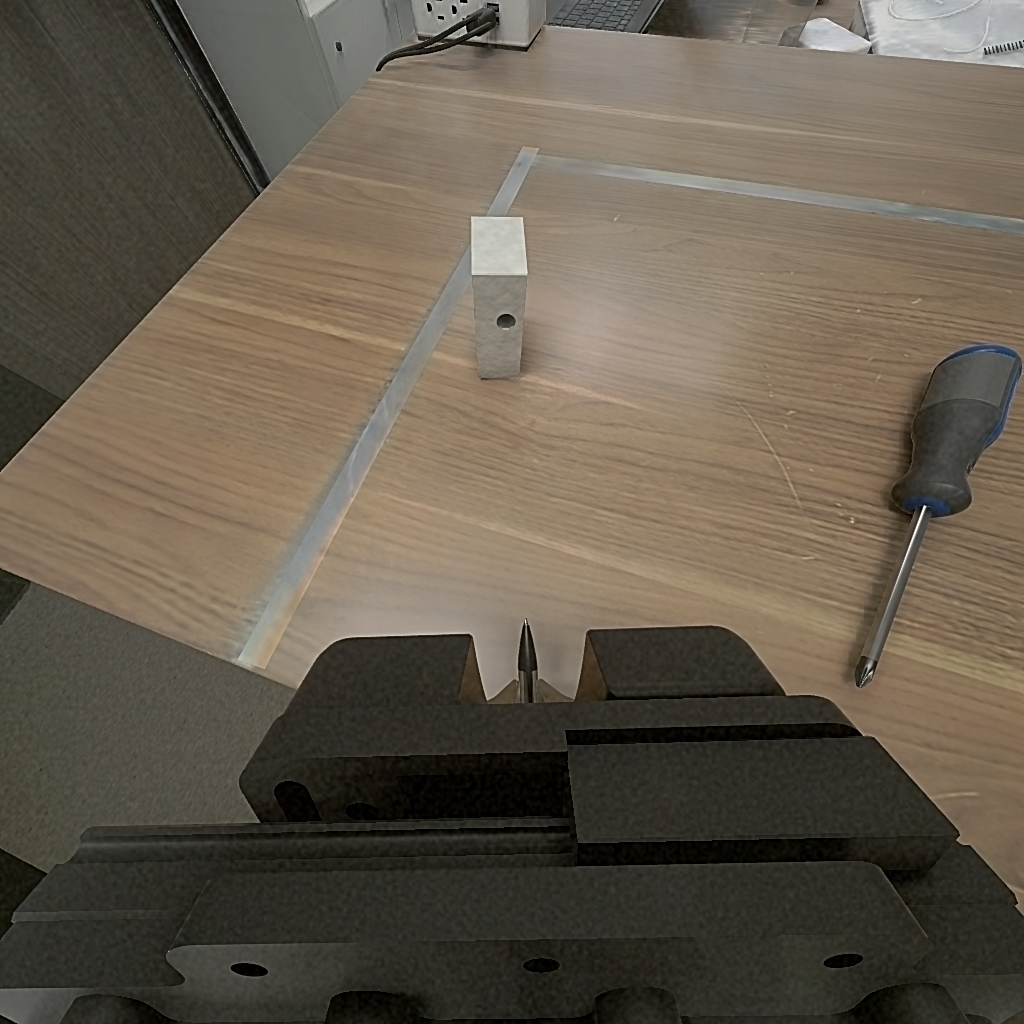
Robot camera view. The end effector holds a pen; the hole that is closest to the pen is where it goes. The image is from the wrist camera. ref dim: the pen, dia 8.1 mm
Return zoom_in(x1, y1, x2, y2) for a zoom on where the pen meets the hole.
zoom_in(150, 120, 780, 750)
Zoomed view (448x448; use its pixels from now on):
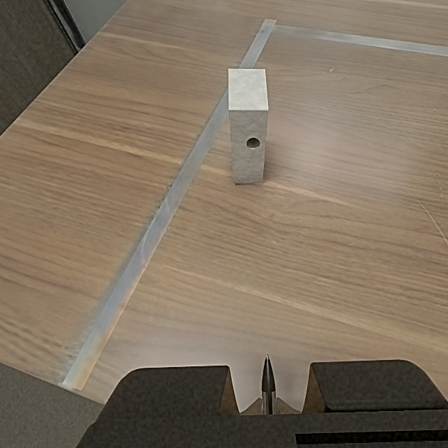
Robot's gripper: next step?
Tilt the pen's rear end 16° toward the viewer, pivoting on its leading end. Move the pen 1.9 mm to the left and 2.6 mm toward the viewer. Then slide it straight in.
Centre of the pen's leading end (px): [267, 354]
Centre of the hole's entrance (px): [253, 143]
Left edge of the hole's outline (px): [246, 144]
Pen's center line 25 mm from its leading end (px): [268, 399]
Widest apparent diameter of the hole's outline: 14 px
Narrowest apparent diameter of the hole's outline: 12 px
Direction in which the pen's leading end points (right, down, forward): [-0.04, -0.99, 0.10]
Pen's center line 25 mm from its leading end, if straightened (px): [269, 401]
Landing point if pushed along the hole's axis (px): [255, 146]
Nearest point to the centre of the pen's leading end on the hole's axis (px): [263, 353]
